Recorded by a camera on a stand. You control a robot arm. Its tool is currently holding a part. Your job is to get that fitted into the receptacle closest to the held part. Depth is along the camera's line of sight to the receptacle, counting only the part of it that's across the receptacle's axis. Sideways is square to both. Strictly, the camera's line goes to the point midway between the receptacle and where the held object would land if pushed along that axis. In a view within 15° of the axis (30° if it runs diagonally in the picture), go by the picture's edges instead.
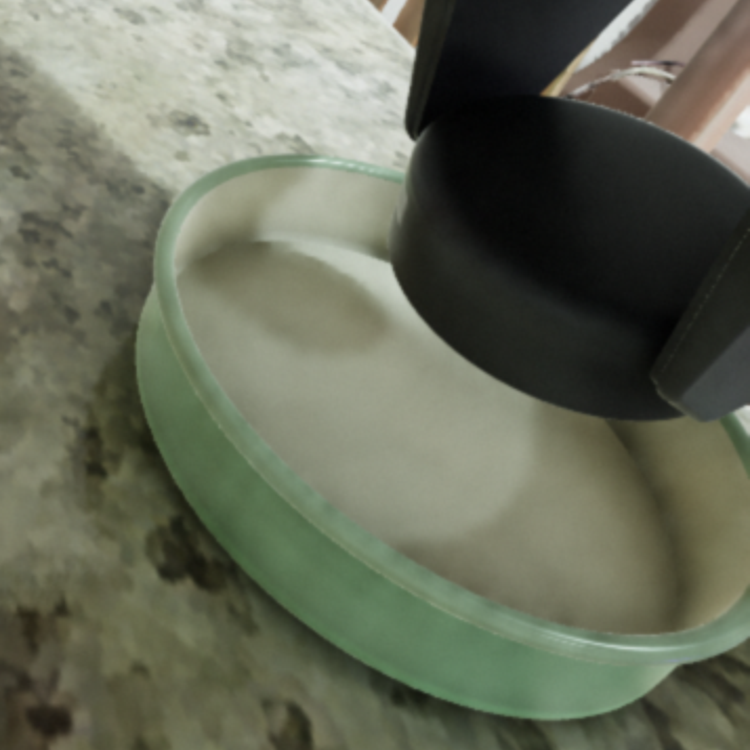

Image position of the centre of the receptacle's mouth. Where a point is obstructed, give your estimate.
(455, 337)

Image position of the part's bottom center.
(555, 280)

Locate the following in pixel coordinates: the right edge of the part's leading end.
(739, 375)

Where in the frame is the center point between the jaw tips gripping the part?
(539, 264)

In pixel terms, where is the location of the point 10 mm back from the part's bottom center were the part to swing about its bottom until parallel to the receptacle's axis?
(600, 216)

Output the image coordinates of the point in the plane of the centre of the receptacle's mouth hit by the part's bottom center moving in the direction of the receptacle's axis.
(525, 323)

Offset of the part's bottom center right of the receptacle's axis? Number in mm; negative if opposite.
5

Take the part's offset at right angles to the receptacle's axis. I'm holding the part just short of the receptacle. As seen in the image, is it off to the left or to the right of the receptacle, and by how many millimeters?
To the right, 5 mm

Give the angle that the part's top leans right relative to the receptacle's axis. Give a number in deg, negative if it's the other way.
-6

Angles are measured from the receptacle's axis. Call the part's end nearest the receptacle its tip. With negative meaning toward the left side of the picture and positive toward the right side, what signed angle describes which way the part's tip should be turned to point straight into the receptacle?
-6°

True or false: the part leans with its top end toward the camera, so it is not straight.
True

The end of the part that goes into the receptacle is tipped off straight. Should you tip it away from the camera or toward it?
toward

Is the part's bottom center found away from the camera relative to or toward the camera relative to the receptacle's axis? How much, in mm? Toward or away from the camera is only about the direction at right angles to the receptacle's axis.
12 mm away
